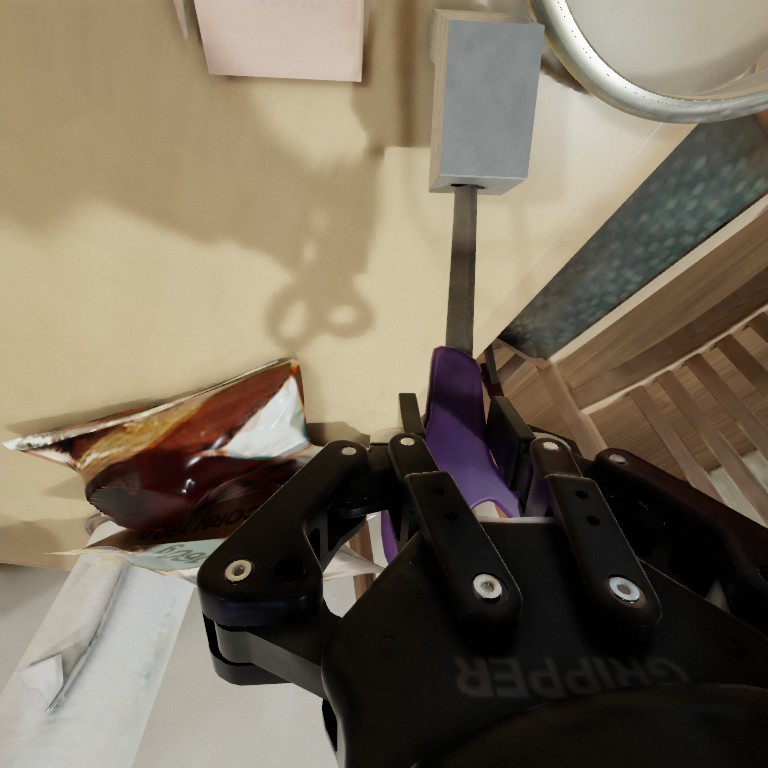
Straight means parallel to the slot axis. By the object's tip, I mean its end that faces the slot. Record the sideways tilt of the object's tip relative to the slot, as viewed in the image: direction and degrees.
Left, 3°
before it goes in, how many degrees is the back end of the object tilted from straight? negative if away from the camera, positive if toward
+5°
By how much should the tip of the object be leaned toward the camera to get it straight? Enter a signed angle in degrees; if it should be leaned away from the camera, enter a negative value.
5°
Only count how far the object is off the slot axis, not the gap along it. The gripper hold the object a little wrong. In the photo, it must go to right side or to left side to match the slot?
Right side
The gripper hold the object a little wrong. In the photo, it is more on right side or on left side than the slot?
Left side
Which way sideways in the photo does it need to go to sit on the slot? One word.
right
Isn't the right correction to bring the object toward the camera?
No
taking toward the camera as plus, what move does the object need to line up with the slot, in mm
-4 mm
